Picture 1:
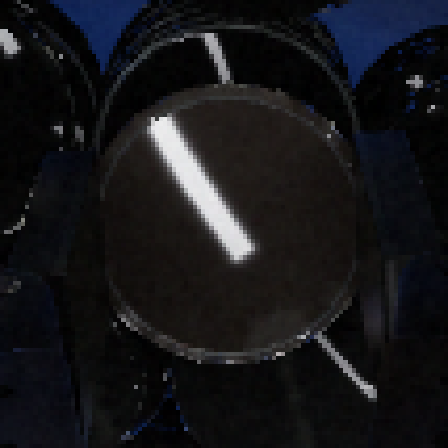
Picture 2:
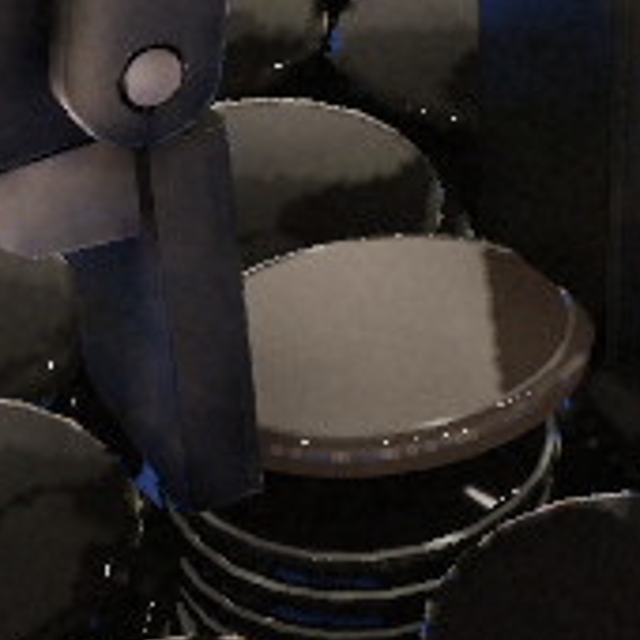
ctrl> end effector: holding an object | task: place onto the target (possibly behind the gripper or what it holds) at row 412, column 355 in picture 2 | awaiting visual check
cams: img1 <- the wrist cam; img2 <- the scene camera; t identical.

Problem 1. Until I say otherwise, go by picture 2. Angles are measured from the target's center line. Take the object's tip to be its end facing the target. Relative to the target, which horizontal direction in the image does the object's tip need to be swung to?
Left

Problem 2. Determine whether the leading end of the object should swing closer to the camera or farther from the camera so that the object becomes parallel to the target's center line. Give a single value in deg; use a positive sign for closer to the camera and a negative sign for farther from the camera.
-9

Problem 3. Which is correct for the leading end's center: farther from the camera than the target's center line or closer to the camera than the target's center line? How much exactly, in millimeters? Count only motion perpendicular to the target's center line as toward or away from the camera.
5.2 mm closer

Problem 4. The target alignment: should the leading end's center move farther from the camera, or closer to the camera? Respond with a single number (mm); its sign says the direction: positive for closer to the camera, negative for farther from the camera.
-5.2
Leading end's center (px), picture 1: (228, 222)
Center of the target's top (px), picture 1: (226, 155)
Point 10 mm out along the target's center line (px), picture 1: (227, 182)
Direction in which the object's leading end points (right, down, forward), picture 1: [0.06, -0.20, 0.98]
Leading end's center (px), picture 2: (378, 363)
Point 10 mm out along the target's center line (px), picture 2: (351, 325)
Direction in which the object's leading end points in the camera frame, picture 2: [0.14, 0.82, 0.56]
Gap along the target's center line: 9.8 mm
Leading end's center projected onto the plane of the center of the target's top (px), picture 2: (381, 449)
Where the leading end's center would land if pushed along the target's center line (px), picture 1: (227, 193)
